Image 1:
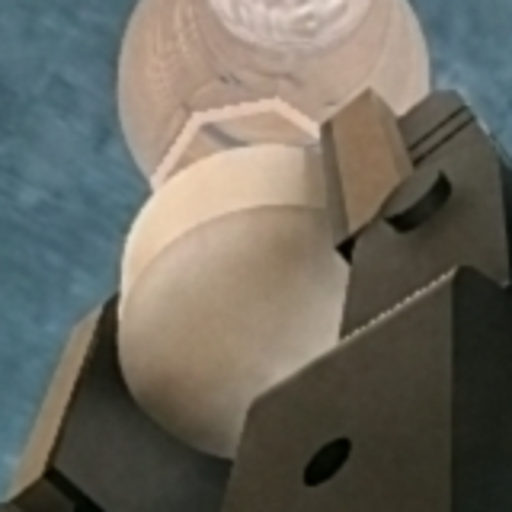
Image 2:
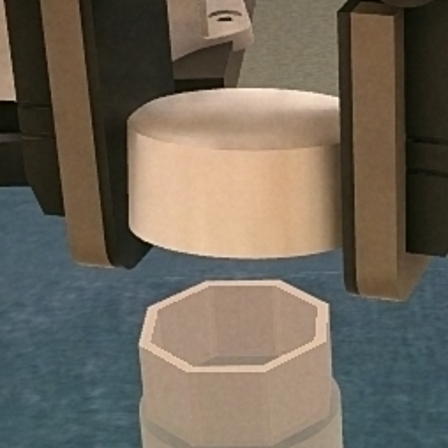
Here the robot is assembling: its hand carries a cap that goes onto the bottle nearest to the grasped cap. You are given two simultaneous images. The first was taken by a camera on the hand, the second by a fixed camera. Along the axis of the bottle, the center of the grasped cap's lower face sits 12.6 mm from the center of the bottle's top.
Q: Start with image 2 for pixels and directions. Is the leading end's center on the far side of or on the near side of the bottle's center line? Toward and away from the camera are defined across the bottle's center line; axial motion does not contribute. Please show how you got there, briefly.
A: Image 2: leading end at [251, 222], bottle at [234, 324]
Image 1: leading end at [264, 274], bottle at [255, 200]
Let g be the gap along the axis, d the offset away from image 2's camera, and s the offset to the right in image 2
s ≈ 2.9 mm
In image 2 it looks 12.5 mm out along the axis: 0.87 g + 0.49 d = 12.5
In image 1 it looks 2.1 mm across the axis (right is positive): 0.95 d - 0.32 s = 2.1
Solving: g = 12.6 mm, d = 3.2 mm
So: Far side
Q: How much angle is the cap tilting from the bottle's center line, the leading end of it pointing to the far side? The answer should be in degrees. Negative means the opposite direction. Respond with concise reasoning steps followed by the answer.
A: Leading end at [251, 222]
10 mm back along its center line: [251, 144]
If it were straight, that would be at [246, 149]
The difference has a component of 5.8 px to the far side
At about 3.32 px/mm, that's 5.8 / 3.32 = 1.7 mm
Its rear end leans asin(1.7 / 10) = 10° that way, so its leading end points to the near side
So: -10
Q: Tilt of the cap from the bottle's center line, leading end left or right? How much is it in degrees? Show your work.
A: Leading end at [251, 222]
10 mm back along its center line: [251, 144]
If it were straight, that would be at [246, 149]
The difference has a component of 5.8 px right
At about 8.14 px/mm, that's 5.8 / 8.14 = 0.7 mm
Its rear end leans asin(0.7 / 10) = 4° that way, so its leading end points left
So: Left, 4 deg
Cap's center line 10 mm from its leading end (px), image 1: [272, 326]
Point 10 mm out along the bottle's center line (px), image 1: [251, 230]
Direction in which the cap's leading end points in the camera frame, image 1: [-0.11, -0.55, 0.83]
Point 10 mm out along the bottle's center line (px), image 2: [229, 253]
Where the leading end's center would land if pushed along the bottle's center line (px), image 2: [257, 310]
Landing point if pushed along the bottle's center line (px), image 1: [269, 233]
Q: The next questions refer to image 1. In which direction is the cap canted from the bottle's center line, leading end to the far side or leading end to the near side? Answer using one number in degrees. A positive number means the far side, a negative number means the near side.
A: -7
